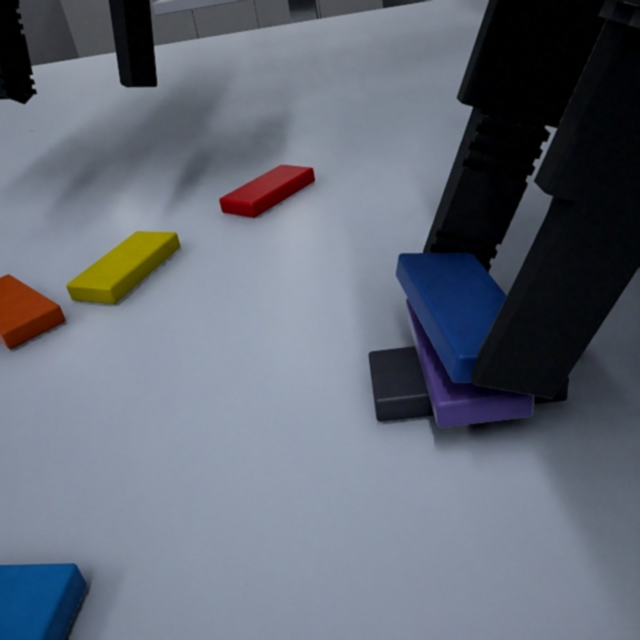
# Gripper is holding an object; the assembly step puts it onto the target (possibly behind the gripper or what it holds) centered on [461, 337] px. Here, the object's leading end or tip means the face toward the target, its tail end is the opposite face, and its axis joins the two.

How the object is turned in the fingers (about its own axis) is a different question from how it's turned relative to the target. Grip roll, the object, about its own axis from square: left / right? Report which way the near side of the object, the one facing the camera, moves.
right
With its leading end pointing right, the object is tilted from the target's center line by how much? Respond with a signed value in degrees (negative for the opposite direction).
-13
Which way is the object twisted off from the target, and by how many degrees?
Counterclockwise, 8°
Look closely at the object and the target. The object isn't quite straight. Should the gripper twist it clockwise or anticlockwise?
clockwise
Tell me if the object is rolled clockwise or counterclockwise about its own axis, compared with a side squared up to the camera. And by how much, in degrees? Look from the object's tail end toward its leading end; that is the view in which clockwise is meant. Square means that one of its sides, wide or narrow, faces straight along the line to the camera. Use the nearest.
counterclockwise, 27 deg
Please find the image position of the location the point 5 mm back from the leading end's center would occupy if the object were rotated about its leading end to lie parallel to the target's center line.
[460, 303]
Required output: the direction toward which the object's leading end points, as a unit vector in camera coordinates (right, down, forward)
[-0.08, 0.84, 0.54]
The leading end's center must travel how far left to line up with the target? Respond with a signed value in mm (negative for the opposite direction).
0
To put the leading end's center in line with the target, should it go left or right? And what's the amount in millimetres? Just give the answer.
0 mm
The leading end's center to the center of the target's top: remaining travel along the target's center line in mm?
4 mm
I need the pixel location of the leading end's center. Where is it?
[461, 322]
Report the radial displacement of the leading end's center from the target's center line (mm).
0 mm
